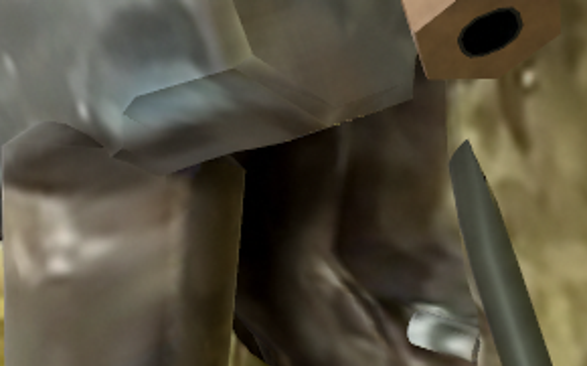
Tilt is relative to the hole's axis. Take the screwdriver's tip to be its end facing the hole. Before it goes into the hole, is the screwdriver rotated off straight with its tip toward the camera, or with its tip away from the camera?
It's rotated with its tip away from the camera.

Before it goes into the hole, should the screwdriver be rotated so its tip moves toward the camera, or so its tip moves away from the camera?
It should be rotated so its tip moves toward the camera.

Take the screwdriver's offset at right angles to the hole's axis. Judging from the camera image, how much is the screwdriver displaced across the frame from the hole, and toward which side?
7.0 mm toward the left

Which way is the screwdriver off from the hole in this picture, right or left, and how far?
Left, 7.0 mm

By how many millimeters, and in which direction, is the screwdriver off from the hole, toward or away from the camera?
8.8 mm away from the camera

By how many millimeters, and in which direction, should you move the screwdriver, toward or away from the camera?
8.8 mm toward the camera

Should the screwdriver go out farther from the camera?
No
